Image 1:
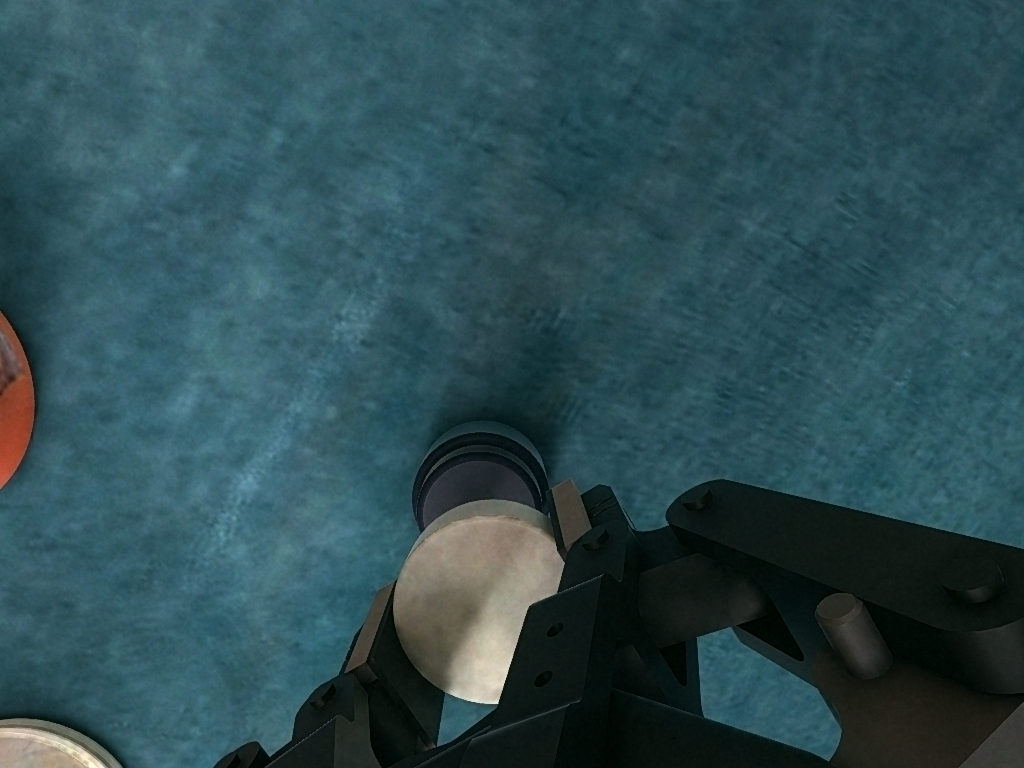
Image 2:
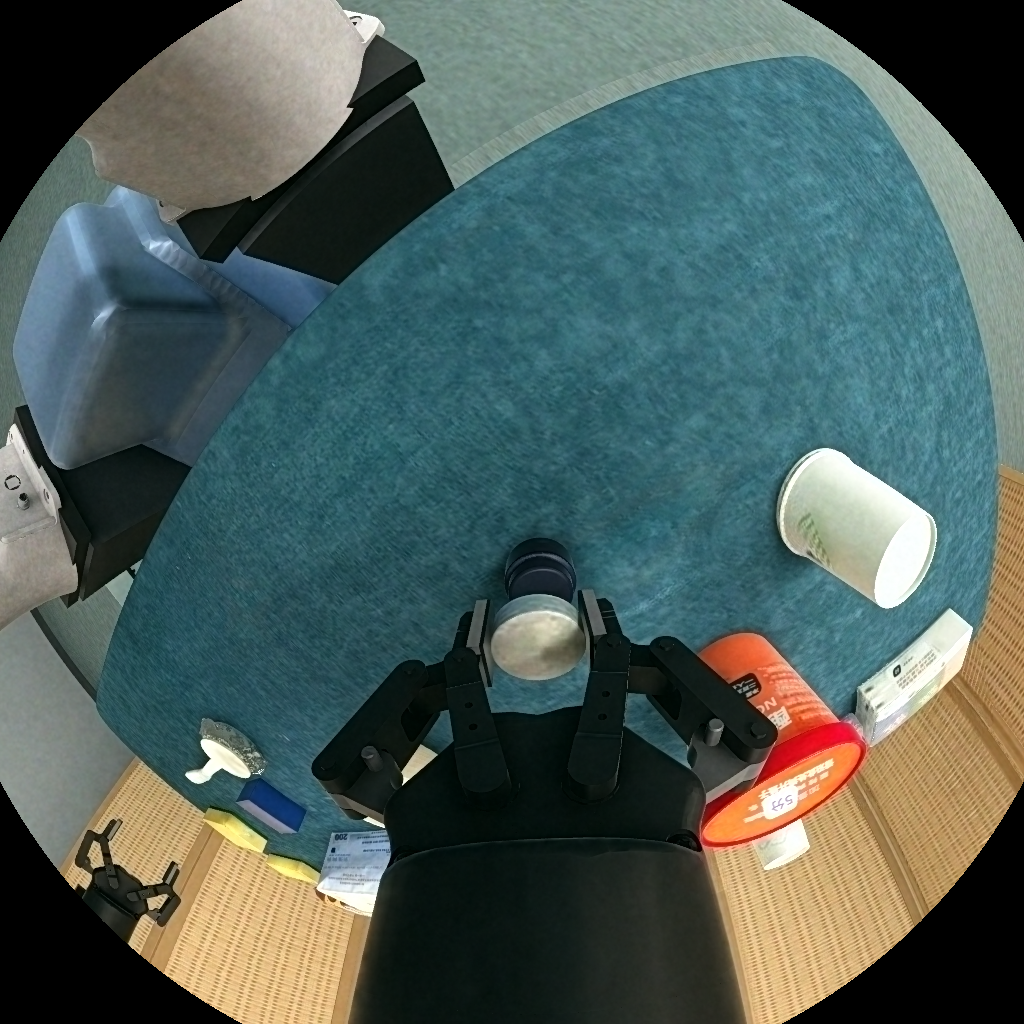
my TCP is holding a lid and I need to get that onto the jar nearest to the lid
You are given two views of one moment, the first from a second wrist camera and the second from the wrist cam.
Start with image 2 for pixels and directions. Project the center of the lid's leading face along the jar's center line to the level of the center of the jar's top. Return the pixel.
(536, 587)

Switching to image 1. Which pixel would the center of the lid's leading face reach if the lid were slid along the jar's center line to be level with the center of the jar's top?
(496, 529)

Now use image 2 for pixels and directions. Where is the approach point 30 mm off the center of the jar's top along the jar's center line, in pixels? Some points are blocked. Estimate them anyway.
(542, 631)

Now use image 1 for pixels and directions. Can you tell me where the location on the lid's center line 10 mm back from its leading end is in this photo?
(491, 606)

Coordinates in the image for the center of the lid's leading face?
(494, 587)

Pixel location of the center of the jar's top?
(479, 515)

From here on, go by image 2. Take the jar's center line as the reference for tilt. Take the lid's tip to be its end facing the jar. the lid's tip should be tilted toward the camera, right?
no

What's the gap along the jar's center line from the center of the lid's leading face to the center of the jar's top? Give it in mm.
35.8 mm

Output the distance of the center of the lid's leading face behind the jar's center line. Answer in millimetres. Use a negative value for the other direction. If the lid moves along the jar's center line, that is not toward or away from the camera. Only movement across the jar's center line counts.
-5.6

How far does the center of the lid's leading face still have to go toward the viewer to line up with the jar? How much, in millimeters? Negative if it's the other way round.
-5.6

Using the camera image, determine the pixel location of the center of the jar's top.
(541, 596)

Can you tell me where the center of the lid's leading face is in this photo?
(537, 629)

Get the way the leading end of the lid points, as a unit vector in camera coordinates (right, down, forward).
[0.02, -0.41, 0.91]

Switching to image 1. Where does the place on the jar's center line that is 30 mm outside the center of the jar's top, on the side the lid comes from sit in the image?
(474, 560)

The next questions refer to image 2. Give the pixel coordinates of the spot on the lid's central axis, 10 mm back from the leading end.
(538, 645)

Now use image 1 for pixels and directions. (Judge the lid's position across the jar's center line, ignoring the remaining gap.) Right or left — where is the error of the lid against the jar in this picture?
Right

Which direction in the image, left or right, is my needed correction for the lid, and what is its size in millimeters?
Left, 4.9 mm
